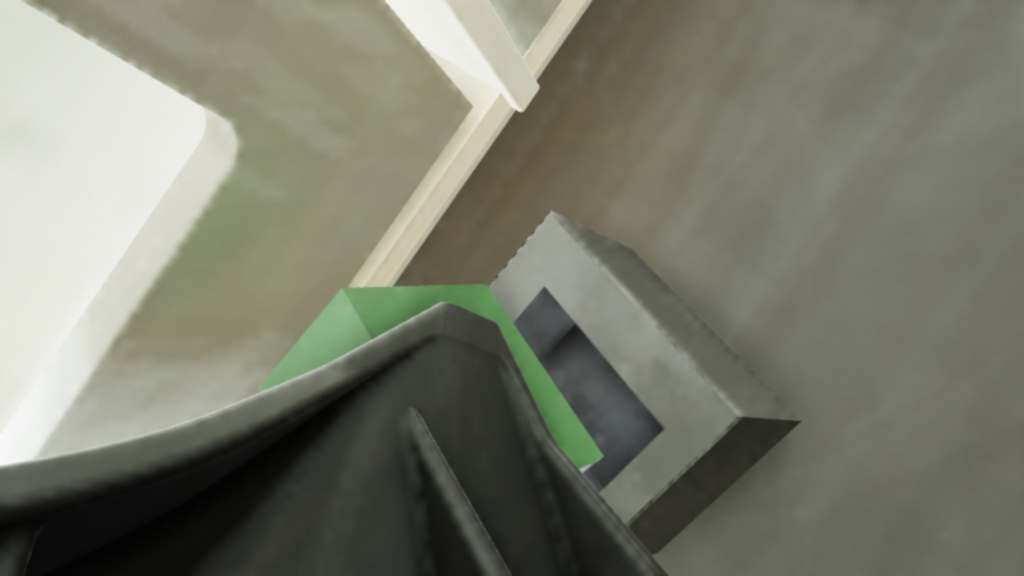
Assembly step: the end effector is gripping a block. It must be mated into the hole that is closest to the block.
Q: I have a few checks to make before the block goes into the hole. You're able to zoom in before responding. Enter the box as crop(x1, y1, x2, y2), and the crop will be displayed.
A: crop(290, 66, 800, 576)
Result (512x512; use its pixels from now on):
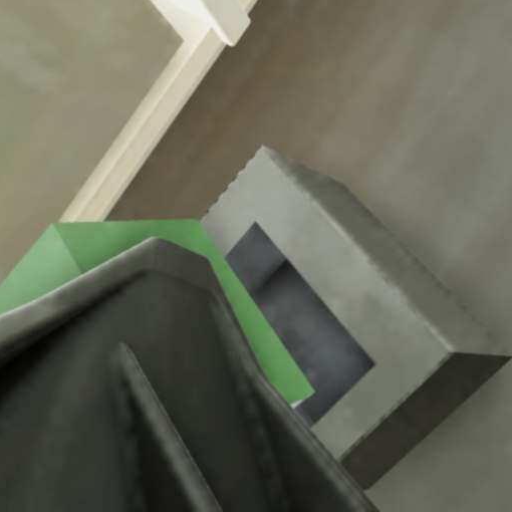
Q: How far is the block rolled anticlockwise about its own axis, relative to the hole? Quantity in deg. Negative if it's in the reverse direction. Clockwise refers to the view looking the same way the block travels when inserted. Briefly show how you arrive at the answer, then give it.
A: Across its leading end, its midline runs from [157, 260] to [265, 429]
Matched to the hole, that would run from [149, 269] to [275, 420]
So it's rolled about 8° clockwise
Answer: -8
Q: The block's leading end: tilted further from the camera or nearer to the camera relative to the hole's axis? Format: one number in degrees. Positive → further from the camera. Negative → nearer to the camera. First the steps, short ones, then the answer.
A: Leading end at [208, 340]
10 mm back along its center line: [176, 350]
If it were straight, that would be at [174, 338]
The difference has a component of 2.1 px nearer to the camera
At about 4.32 px/mm, that's 2.1 / 4.32 = 0.5 mm
Its tail end leans asin(0.5 / 10) = 3° that way, so its leading end points further from the camera
Answer: 3
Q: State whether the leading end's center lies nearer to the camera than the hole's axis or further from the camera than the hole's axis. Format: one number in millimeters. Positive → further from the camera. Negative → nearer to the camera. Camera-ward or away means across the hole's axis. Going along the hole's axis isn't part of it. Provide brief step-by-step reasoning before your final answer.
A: Leading end at [208, 340], hole at [267, 333]
Gap along the axis ≈ 16.1 mm
Pushed straight in, it lands at [255, 343]
Its miss has a component of 11.4 px further from the camera
Scale that way ≈ 4.07 px/mm
Offset = 11.4 / 4.07 = 2.8 mm
Answer: 2.8
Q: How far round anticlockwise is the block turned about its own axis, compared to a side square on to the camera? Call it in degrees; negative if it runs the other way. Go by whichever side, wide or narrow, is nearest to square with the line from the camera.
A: 21
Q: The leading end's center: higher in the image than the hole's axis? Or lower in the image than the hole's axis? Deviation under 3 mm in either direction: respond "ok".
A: ok
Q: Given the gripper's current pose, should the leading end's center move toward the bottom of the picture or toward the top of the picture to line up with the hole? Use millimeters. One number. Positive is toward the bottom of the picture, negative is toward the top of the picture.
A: -2.2
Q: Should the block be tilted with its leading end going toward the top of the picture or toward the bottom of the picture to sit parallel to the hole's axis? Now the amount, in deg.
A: 11° down
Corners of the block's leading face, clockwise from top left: [197, 218], [315, 391], [219, 464], [119, 298]
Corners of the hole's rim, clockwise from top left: [255, 220], [375, 363], [280, 458], [180, 309]
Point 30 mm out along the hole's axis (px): [172, 326]
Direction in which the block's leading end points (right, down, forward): [0.55, -0.02, 0.83]
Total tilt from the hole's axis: 11°
